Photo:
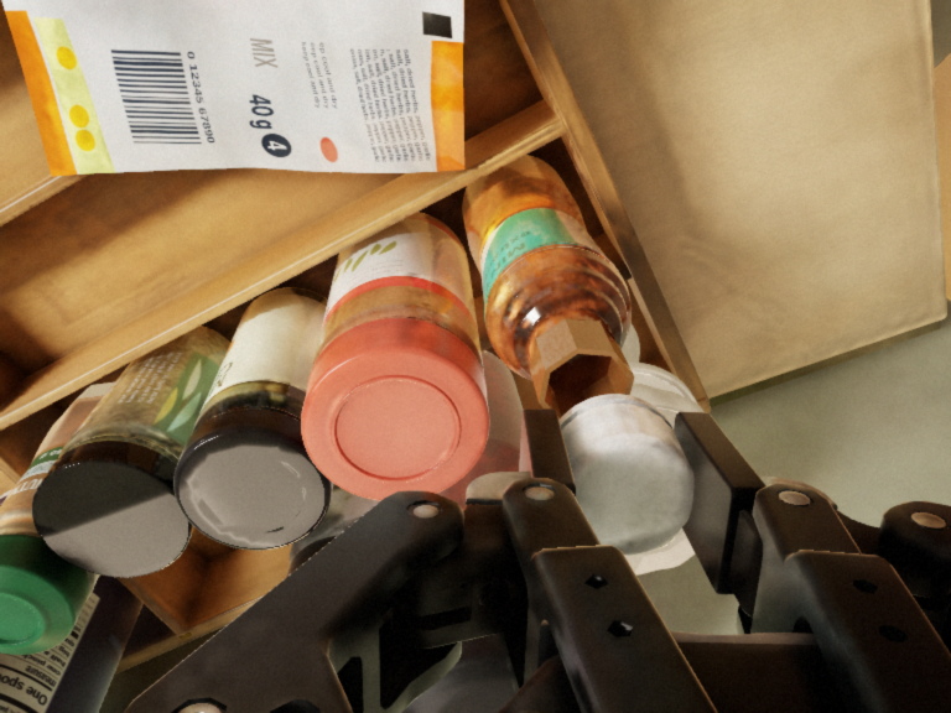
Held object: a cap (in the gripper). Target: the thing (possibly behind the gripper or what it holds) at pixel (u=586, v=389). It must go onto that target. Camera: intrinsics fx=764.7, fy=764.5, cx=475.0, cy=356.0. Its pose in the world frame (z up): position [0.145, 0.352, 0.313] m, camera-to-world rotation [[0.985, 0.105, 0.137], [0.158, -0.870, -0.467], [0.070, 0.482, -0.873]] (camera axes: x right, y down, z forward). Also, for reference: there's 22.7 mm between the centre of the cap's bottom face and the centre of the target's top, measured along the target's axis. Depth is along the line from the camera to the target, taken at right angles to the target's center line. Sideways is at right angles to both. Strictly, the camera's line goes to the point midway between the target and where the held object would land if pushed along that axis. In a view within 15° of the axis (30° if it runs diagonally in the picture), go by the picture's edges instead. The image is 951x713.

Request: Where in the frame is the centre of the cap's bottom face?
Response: (610, 455)

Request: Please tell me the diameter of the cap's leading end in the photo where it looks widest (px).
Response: 133 px

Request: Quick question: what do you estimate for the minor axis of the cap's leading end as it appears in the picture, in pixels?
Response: 119 px

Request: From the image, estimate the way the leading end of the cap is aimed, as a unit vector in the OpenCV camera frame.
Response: [0.00, -0.31, 0.95]

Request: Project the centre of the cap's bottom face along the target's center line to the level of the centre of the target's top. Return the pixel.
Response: (590, 401)

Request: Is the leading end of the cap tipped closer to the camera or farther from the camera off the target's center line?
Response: farther

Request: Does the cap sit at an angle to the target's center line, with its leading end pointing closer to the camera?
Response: no

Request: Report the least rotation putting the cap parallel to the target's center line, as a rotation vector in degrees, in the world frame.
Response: [10, 6, 0]

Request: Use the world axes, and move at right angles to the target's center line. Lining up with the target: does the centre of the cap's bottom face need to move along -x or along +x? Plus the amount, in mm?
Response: -x, 2 mm

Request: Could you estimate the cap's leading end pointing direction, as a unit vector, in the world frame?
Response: [0.10, -0.18, -0.98]

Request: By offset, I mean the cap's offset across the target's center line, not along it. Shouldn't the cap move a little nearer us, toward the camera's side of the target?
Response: Yes

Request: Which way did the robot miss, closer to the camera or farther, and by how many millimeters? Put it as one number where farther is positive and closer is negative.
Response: +4 mm
